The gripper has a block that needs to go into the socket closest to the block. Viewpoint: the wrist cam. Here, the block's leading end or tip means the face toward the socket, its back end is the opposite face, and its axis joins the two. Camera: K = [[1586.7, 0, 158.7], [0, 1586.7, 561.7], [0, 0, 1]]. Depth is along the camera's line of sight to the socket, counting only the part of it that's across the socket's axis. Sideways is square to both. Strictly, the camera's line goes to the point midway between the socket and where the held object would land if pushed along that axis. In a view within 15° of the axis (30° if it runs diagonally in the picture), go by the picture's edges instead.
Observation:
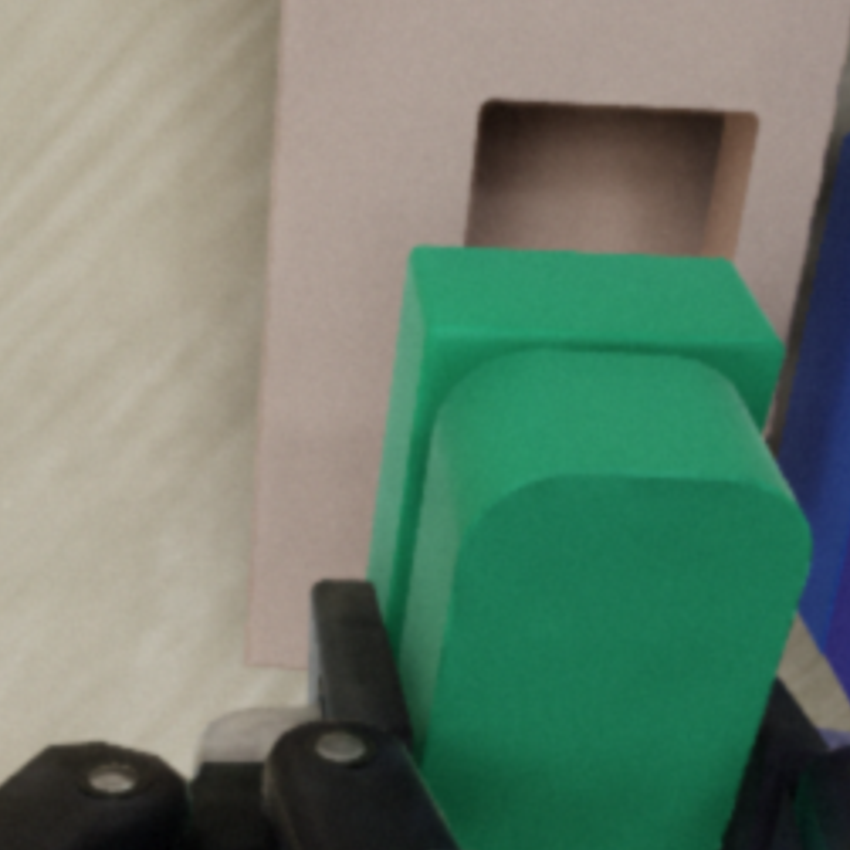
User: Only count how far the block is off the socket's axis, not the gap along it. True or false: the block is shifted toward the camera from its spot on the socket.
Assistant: False

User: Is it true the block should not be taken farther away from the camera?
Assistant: Yes

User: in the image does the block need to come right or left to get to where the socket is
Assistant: right

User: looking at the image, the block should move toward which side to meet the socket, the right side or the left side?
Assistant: the right side

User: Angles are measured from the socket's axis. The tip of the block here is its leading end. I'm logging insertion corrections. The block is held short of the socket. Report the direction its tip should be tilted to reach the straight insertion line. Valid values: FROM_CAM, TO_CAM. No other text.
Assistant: FROM_CAM

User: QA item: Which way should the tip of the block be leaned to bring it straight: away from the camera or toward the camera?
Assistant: The tip should be leaned 11° away from the camera.
